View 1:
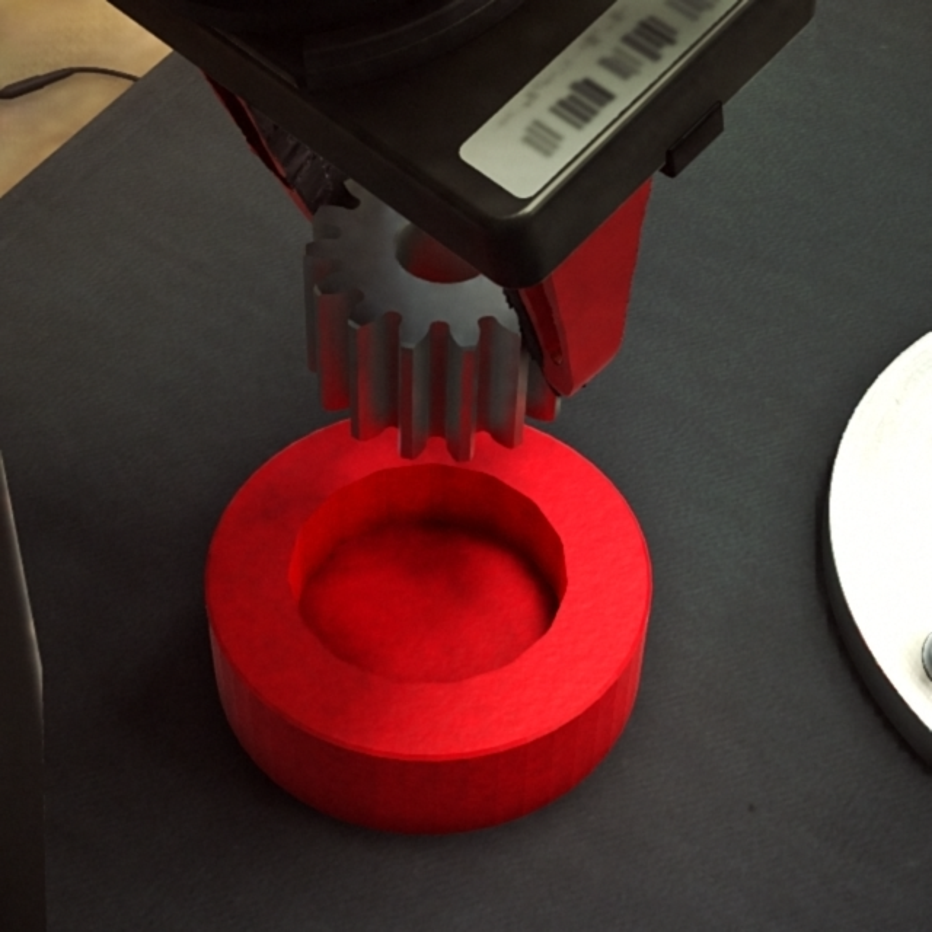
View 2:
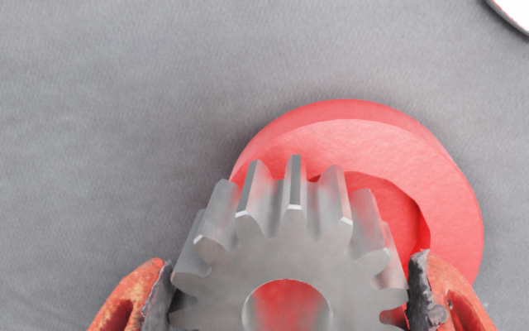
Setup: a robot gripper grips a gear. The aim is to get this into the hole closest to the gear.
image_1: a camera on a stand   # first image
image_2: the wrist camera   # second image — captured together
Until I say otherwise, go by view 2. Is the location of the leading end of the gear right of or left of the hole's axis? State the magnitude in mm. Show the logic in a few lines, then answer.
Leading end at [290, 246], hole at [345, 249]
Gap along the axis ≈ 27.0 mm
Pushed straight in, it lands at [294, 196]
Its miss has a component of 49.3 px left
Scale that way ≈ 3.76 px/mm
Offset = 49.3 / 3.76 = 13.1 mm
=> 13.1 mm left
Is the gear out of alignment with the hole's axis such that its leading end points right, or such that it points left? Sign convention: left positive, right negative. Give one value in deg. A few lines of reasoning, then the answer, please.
Leading end at [290, 246]
20 mm back along its center line: [288, 300]
If it were straight, that would be at [286, 300]
The difference has a component of 1.9 px right
At about 5.48 px/mm, that's 1.9 / 5.48 = 0.3 mm
Its rear end leans asin(0.3 / 20) = 1° that way, so its leading end points left
=> 1
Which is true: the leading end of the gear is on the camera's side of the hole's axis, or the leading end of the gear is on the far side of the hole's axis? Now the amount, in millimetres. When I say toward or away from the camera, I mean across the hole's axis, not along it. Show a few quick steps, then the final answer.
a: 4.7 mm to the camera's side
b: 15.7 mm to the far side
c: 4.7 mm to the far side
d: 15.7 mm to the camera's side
View 2: leading end at [290, 246], hole at [345, 249]
View 1: leading end at [441, 362], hole at [428, 568]
Let g be the gap along the axis, d the offset away from view 2's camera, and s the offset to the right in view 2
s ≈ -13.1 mm
In view 2 it looks -1.6 mm out along the axis: 0.49 g + 0.87 d + 0.08 s = -1.6
In view 1 it looks 32.7 mm out along the axis: 0.62 g - 0.56 d - 0.56 s = 32.7
Solving: g = 26.7 mm, d = -15.7 mm
=> d
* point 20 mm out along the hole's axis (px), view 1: [428, 489]
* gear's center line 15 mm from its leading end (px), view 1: [443, 295]
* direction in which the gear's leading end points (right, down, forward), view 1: [-0.03, 0.65, 0.76]
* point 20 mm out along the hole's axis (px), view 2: [349, 290]
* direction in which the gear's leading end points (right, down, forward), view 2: [0.07, -0.35, 0.94]
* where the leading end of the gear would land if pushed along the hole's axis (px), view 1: [440, 473]
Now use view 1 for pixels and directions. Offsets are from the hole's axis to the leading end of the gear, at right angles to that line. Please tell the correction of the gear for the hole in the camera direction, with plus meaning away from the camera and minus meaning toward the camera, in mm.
-20.5 mm
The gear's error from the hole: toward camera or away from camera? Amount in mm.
Away from camera, 20.5 mm.
